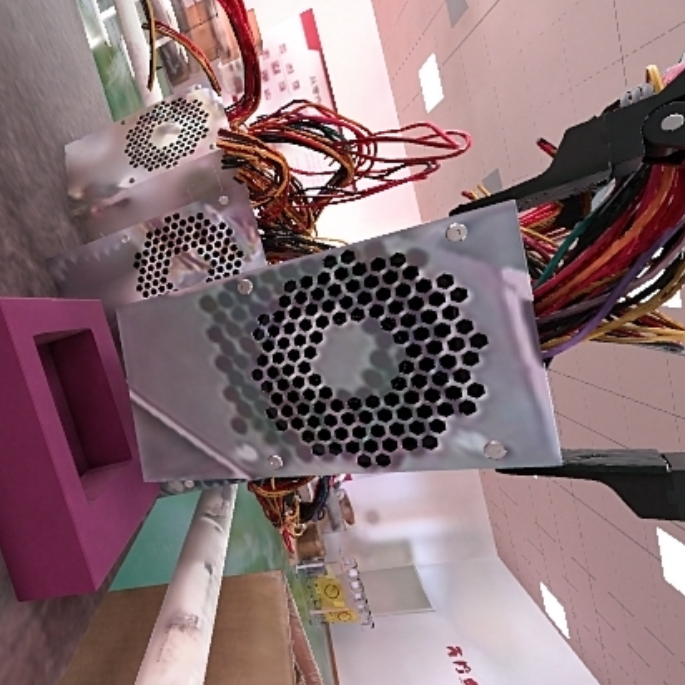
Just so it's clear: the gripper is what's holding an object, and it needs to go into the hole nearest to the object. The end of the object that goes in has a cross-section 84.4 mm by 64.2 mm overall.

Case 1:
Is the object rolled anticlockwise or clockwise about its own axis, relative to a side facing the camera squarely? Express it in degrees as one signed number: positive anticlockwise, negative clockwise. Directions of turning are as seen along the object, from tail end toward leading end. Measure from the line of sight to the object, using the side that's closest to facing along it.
1
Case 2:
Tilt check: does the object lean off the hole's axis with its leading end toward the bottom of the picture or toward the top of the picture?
up
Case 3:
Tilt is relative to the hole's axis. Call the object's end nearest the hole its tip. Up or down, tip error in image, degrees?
Up 6°
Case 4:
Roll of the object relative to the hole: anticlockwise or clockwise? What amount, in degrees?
clockwise, 7°
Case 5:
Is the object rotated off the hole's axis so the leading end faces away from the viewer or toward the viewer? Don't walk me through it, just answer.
away
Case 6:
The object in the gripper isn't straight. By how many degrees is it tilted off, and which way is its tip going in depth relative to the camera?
11°, tip away from the camera
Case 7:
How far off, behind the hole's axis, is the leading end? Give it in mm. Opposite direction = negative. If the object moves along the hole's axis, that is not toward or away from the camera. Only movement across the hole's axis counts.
10.5
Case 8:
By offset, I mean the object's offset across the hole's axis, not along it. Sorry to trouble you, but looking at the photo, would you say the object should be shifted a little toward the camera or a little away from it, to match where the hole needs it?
toward
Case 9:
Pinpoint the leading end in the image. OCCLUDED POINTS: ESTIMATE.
(161, 388)
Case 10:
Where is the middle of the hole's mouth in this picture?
(90, 406)
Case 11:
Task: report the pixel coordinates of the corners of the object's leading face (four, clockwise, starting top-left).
(115, 307), (174, 314), (197, 451), (143, 482)
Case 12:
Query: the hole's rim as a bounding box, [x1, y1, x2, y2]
[31, 327, 133, 507]
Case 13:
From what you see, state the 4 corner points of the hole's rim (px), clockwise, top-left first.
(31, 334), (91, 327), (133, 460), (89, 507)
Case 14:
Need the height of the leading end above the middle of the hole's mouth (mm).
37.8 mm
